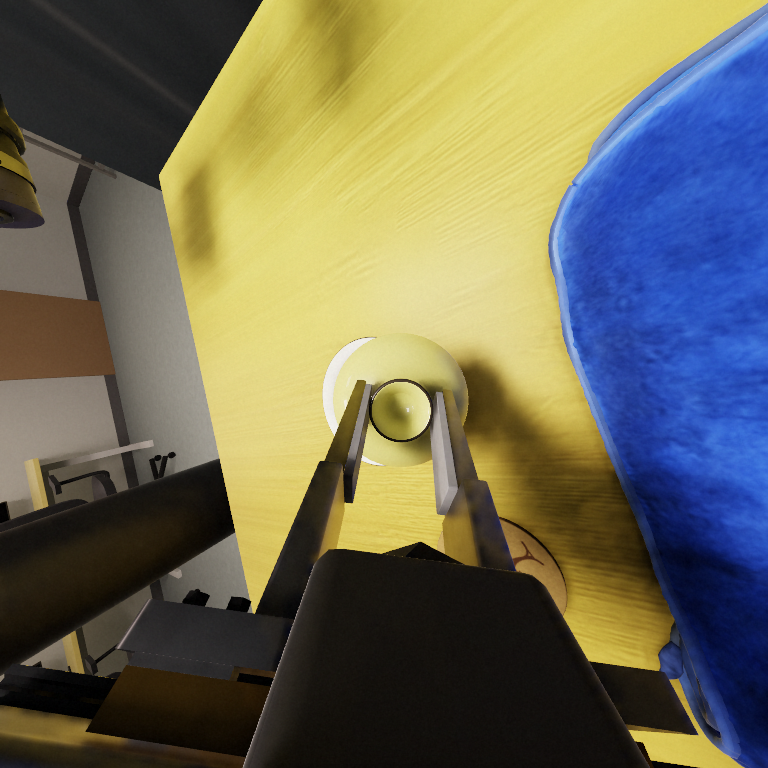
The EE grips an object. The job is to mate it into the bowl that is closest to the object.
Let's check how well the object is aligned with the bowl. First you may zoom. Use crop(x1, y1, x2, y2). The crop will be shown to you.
crop(220, 230, 650, 660)
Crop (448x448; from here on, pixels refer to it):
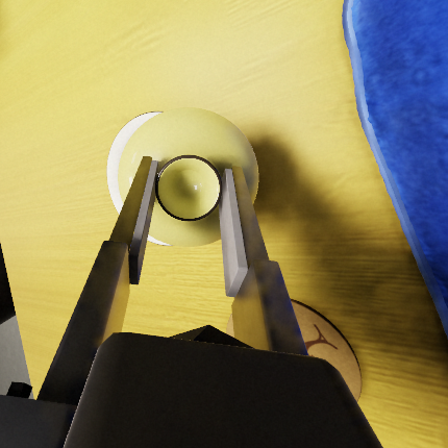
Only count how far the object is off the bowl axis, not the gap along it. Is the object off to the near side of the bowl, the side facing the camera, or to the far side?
near
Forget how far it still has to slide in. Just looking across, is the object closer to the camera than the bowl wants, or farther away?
closer
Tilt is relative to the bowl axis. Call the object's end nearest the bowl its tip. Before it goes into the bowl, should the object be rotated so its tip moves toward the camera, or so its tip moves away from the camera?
It should be rotated so its tip moves toward the camera.
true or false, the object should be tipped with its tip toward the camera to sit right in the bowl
true
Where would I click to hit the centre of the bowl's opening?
(157, 180)
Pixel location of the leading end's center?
(187, 178)
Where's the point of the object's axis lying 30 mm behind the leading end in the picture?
(188, 187)
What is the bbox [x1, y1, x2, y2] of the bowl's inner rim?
[109, 115, 218, 242]
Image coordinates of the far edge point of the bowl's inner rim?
(112, 195)
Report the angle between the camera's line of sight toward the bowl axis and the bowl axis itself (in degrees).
35 deg
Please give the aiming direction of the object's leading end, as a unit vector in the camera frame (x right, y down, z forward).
[0.05, -0.07, 1.00]
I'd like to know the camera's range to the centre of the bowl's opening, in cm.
17.3 cm
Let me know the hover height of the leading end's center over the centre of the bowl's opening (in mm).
18.8 mm
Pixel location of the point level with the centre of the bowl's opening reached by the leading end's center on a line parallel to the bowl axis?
(201, 173)
